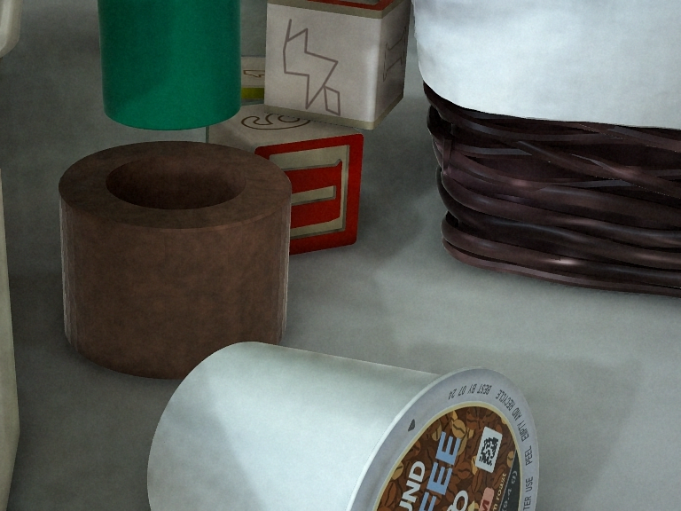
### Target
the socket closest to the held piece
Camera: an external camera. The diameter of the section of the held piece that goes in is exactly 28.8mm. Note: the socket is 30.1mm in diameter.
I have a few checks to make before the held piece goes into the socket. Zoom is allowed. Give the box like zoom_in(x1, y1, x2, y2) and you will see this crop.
zoom_in(20, 0, 370, 350)
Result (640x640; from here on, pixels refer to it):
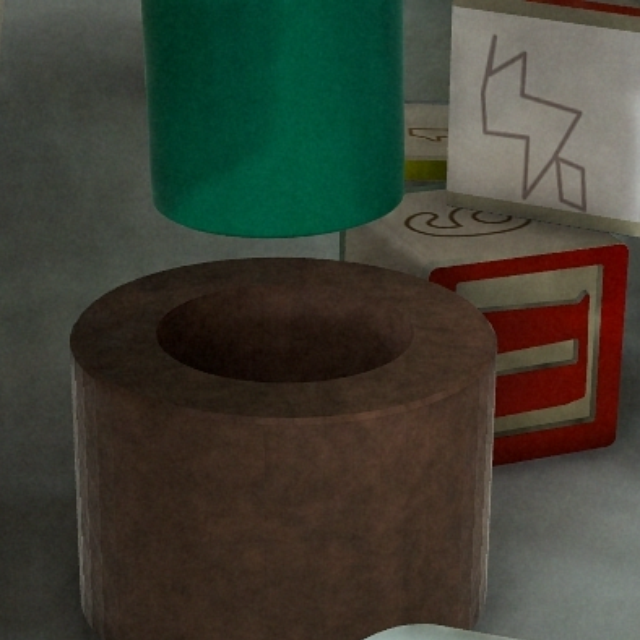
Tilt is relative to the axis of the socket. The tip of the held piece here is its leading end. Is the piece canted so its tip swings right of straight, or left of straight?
Right
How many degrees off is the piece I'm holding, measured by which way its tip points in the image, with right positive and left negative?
2°
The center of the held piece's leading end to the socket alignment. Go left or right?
right
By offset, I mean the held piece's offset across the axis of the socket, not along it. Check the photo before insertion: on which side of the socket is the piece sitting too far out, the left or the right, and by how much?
The left, 0.8 mm
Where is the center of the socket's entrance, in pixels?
x=286, y=331
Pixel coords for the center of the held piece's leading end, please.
x=279, y=196
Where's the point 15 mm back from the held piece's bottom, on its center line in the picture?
x=274, y=67
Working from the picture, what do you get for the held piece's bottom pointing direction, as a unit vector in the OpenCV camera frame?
[-0.02, 0.90, 0.43]
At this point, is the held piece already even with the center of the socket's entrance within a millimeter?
no
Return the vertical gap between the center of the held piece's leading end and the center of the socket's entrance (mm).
16.5
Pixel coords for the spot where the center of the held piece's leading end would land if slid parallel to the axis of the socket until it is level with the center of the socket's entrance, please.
x=279, y=331
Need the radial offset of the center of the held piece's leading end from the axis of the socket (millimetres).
0.8
